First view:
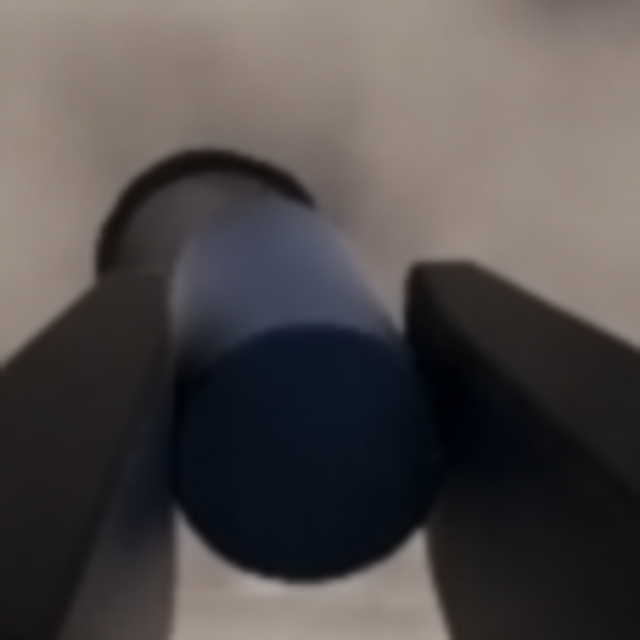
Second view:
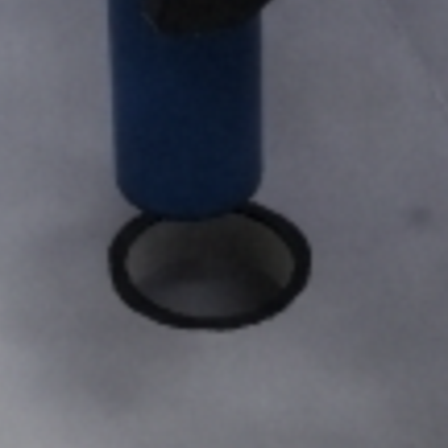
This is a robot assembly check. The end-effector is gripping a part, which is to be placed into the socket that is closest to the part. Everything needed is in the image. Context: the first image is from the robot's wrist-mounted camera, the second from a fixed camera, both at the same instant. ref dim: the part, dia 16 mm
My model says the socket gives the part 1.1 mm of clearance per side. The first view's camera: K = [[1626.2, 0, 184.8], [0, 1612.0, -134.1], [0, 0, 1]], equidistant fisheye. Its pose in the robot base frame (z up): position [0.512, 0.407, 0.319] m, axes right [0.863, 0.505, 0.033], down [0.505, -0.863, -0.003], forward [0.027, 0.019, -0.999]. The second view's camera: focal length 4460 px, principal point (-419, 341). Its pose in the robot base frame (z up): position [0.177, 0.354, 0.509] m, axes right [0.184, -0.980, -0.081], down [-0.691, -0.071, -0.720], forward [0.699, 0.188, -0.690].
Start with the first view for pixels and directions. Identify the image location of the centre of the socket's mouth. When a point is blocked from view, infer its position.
(215, 268)

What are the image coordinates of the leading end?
(266, 286)

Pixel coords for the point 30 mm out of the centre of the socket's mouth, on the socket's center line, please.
(236, 364)

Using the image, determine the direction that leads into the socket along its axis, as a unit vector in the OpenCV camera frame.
[-0.03, 0.00, 1.00]

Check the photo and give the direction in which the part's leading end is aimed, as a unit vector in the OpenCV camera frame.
[0.00, 0.05, 1.00]

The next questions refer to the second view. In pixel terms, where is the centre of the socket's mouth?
(209, 261)

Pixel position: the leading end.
(188, 173)

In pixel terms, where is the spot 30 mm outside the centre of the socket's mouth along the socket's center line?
(214, 53)

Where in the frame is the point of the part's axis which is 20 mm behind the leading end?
(185, 39)

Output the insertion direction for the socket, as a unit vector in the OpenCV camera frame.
[0.08, 0.72, 0.69]

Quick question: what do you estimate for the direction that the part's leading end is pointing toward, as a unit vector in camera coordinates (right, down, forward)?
[0.12, 0.68, 0.72]

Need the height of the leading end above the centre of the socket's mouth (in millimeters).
10 mm

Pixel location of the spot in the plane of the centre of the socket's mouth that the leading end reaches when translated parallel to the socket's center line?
(187, 242)

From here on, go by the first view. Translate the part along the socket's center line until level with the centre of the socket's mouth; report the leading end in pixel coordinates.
(256, 259)

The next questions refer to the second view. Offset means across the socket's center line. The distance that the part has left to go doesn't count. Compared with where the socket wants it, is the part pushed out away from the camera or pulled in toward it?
Pushed out

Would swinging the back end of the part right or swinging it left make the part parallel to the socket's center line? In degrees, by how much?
right, 2°

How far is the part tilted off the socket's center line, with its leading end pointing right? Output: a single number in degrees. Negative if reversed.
+2
